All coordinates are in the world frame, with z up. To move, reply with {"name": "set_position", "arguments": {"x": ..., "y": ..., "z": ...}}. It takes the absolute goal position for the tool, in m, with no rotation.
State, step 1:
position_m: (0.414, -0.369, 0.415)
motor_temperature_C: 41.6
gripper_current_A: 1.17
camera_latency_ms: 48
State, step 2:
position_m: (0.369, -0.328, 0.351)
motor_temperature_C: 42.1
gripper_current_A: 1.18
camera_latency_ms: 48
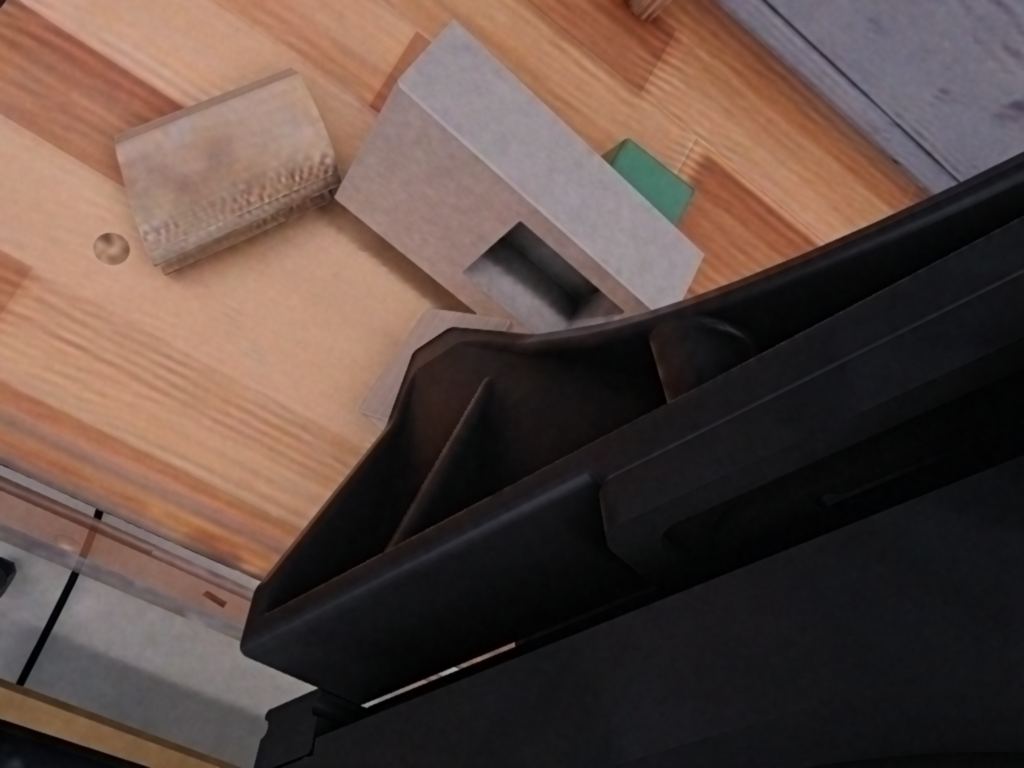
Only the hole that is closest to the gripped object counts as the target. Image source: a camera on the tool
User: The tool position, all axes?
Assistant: (0.369, -0.328, 0.351)
